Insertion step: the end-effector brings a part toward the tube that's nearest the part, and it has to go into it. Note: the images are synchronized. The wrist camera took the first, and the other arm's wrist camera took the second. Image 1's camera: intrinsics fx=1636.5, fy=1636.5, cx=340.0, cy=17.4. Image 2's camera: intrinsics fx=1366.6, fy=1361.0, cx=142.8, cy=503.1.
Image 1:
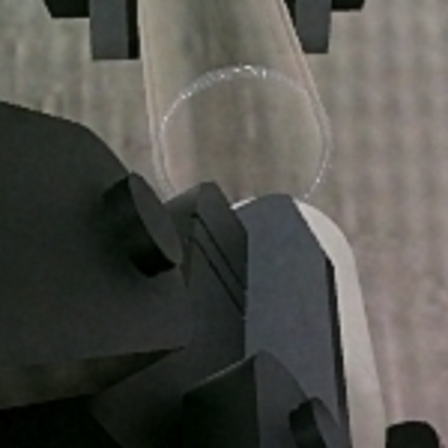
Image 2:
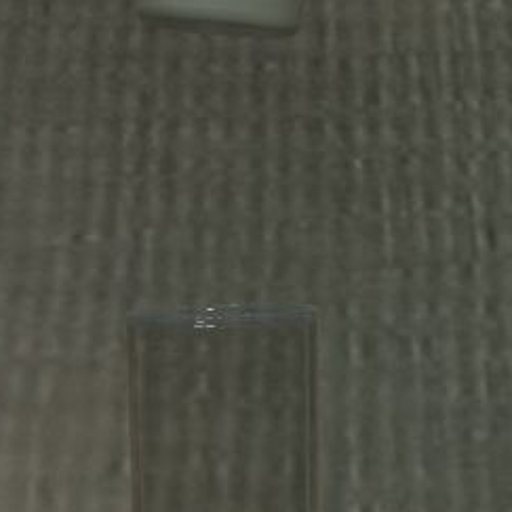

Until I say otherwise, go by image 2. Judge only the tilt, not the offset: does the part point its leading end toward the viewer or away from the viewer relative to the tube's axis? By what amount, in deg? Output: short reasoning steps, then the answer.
If it were straight, the part would be seen about 97° from end-on
It's seen about 95° from end-on
Its tail end leans 97 - 95 = 2° toward the viewer, so its leading end points away from the viewer
Final answer: Away, 2°

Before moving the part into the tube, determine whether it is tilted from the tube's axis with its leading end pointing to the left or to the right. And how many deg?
Left, 7°
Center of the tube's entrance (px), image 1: [243, 152]
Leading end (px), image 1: [270, 271]
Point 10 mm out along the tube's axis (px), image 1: [252, 191]
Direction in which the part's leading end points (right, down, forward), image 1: [-0.03, -0.30, 0.95]
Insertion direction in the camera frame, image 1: [-0.15, -0.34, 0.93]
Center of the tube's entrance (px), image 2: [221, 309]
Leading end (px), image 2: [216, 30]
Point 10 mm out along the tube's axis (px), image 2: [219, 210]
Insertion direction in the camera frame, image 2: [0.03, 0.98, 0.20]
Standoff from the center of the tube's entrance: 27.5 mm
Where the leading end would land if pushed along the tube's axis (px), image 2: [222, 309]
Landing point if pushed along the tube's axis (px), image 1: [243, 151]

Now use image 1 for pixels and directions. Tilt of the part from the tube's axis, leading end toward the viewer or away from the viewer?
Away

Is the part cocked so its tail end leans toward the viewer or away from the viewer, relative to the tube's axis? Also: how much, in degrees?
Toward, 4°
